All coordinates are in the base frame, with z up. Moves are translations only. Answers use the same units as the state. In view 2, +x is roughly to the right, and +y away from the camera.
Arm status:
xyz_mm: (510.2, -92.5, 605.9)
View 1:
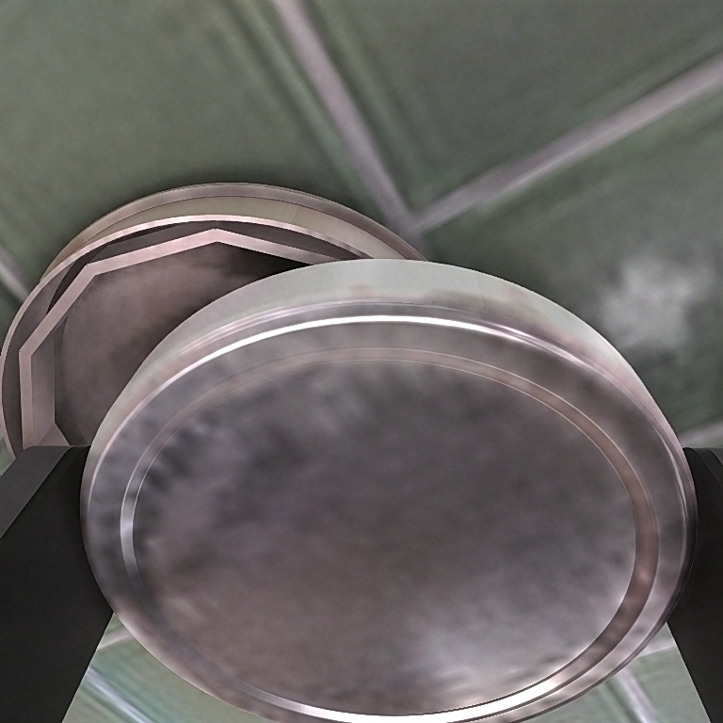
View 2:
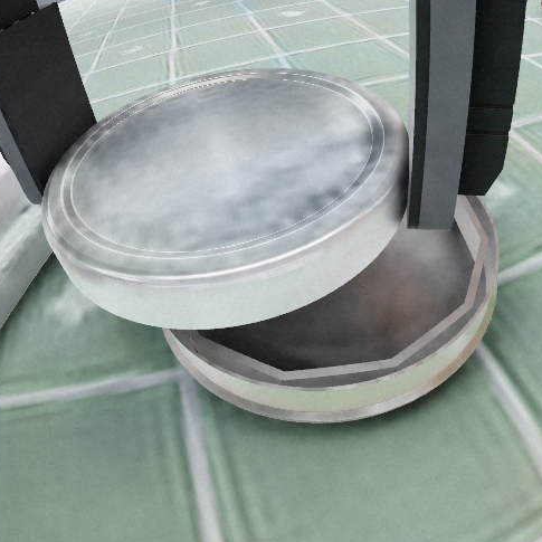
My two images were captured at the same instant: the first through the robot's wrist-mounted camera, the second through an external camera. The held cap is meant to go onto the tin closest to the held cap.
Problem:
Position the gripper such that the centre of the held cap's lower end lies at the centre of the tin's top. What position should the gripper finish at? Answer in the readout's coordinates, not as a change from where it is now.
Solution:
(525.9, -101.8, 598.1)
